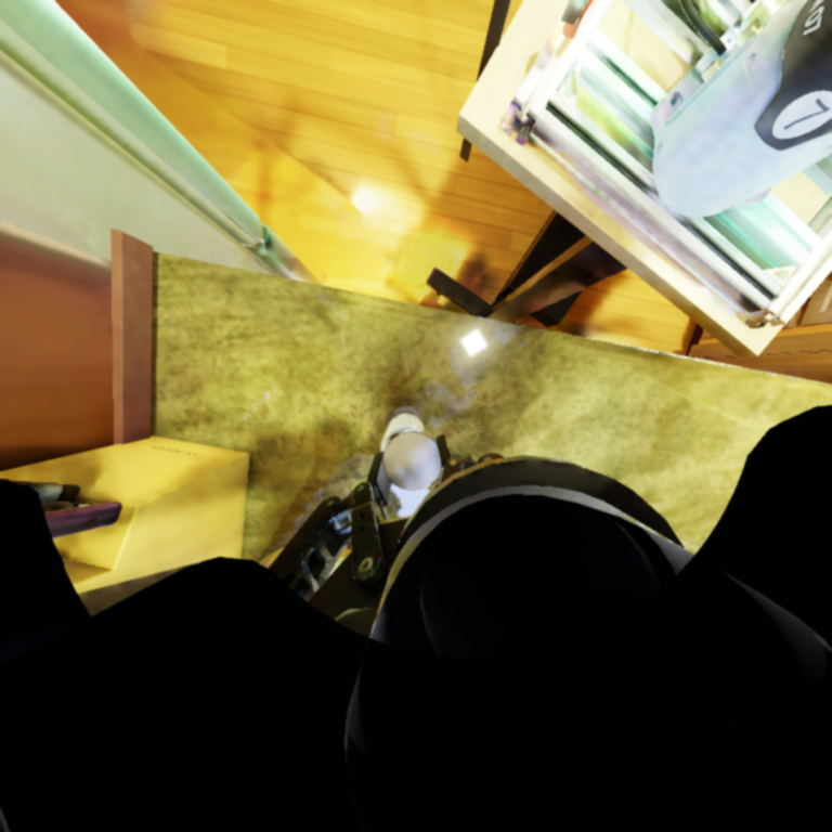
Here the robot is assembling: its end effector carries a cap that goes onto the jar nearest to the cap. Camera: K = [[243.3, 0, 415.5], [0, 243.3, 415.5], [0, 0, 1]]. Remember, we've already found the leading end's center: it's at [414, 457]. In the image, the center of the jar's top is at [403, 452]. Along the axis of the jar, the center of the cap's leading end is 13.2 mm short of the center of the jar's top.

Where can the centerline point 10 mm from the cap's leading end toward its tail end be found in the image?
[412, 460]
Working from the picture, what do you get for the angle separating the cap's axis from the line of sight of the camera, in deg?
13.9
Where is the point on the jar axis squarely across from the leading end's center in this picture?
[403, 458]
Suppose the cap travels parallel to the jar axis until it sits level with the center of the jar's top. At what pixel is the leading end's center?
[414, 452]
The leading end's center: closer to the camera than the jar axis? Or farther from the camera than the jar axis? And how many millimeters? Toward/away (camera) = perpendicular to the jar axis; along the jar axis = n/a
0.1 mm closer
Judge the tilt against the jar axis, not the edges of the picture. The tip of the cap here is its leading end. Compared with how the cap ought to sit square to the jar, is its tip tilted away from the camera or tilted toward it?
Away from the camera
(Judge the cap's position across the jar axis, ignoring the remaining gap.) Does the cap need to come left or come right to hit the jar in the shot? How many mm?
Left, 8.6 mm
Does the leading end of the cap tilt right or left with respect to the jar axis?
Right
